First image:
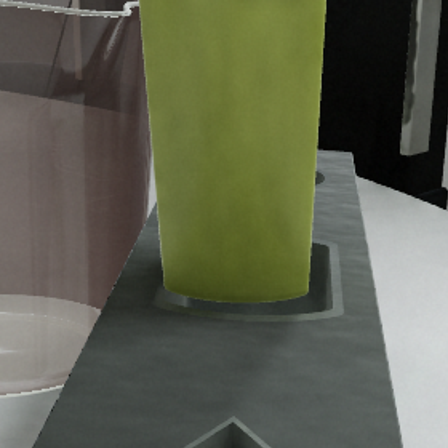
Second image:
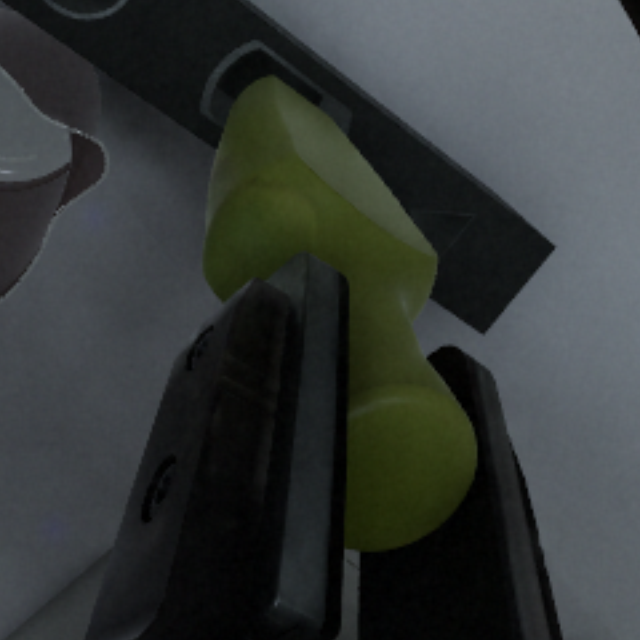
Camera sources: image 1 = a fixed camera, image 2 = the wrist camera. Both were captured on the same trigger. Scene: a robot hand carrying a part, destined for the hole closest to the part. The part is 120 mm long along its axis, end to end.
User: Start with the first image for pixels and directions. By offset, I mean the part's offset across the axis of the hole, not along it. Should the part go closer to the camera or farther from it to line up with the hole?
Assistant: Farther

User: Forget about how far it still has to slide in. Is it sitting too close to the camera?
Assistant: Yes

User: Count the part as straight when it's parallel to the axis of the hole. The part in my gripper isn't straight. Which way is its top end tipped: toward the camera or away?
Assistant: Toward the camera.

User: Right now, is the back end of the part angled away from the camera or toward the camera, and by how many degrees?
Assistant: Toward the camera, 2 degrees
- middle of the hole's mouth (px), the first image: (254,270)
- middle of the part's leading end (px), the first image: (241,268)
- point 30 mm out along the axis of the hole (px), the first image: (259,90)
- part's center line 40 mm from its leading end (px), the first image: (239,18)
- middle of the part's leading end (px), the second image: (281,123)
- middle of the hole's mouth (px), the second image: (277,112)
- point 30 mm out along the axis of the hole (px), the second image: (286,142)
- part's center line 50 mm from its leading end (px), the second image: (302,194)
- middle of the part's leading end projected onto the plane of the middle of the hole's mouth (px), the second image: (280,122)
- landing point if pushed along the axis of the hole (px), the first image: (240,275)
